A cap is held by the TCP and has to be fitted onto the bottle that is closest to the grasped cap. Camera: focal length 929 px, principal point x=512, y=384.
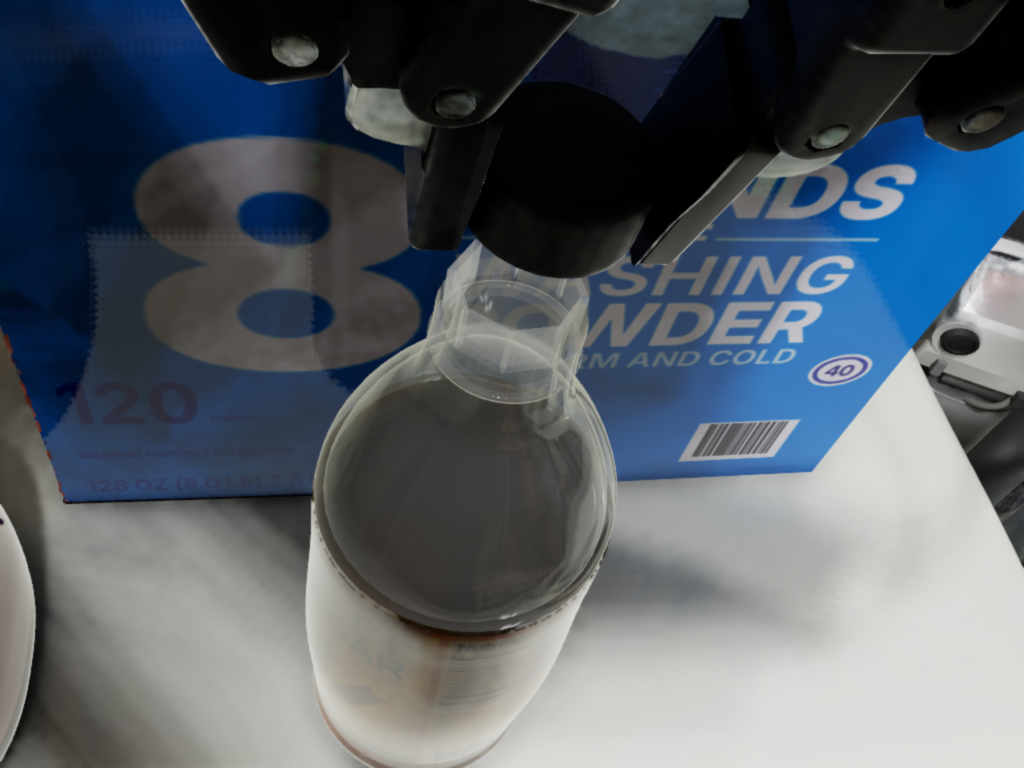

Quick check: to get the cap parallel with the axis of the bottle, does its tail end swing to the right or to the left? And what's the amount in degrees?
Left, 4°
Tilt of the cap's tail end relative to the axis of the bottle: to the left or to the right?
Right
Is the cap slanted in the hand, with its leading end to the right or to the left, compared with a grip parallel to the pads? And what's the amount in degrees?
Right, 1°
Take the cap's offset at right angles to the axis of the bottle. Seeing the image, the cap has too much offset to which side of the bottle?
The right
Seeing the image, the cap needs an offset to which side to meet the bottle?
The left
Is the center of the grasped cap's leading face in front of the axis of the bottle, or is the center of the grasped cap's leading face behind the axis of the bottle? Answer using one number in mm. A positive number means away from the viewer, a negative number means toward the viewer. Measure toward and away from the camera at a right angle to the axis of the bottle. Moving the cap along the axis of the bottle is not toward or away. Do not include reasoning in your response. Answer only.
3
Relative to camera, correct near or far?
Near
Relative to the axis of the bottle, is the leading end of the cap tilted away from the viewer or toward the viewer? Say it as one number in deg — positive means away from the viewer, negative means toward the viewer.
6
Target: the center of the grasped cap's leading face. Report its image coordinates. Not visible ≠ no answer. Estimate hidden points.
x=548, y=203
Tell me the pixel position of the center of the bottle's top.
x=518, y=283
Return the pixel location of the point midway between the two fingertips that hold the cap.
x=534, y=208
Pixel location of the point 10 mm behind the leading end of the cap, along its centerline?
x=565, y=160
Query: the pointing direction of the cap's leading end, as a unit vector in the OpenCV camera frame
[-0.22, 0.50, 0.84]
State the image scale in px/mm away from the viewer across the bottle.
4.2
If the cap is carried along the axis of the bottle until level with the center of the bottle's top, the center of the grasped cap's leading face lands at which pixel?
x=530, y=271
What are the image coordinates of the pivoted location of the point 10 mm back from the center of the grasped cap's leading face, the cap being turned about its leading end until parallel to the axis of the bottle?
x=561, y=154
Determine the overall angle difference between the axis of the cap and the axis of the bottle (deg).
8°
